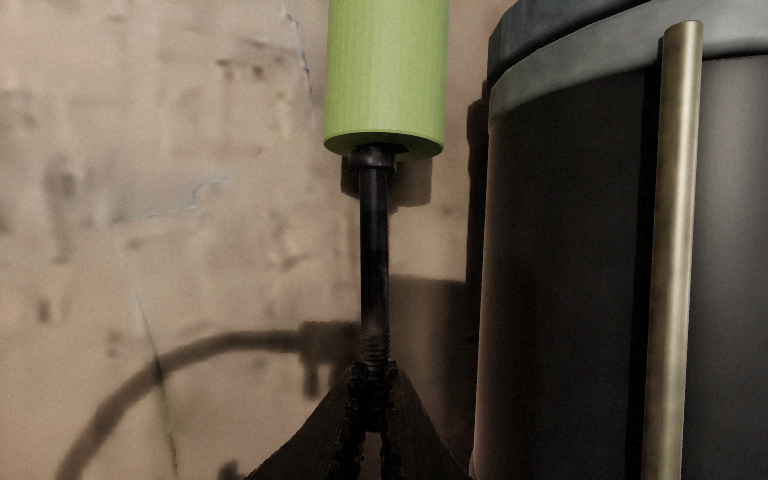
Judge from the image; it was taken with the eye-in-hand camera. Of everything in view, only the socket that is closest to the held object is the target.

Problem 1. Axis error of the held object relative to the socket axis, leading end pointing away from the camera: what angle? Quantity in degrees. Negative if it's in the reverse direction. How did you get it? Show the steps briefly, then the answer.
Leading end at (372, 152)
50 mm back along its center line: (375, 341)
If it were straight, that would be at (364, 339)
The difference has a component of 2.7 px towards the camera
At about 0.98 px/mm, that's 2.7 / 0.98 = 2.8 mm
Its tail end leans asin(2.8 / 50) = 3° that way, so its leading end points away from the camera
So: 3

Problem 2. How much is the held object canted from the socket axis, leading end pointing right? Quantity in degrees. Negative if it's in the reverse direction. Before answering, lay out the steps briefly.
Leading end at (372, 152)
50 mm back along its center line: (375, 341)
If it were straight, that would be at (364, 339)
The difference has a component of 10.7 px right
At about 3.8 px/mm, that's 10.7 / 3.8 = 2.8 mm
Its tail end leans asin(2.8 / 50) = 3° that way, so its leading end points left
So: -3
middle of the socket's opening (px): (383, 149)
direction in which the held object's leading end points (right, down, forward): [-0.02, -1.00, 0.06]

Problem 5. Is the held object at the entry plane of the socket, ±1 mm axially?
yes
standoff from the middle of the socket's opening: 1.0 mm
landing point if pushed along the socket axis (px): (372, 148)
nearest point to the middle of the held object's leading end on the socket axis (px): (383, 152)
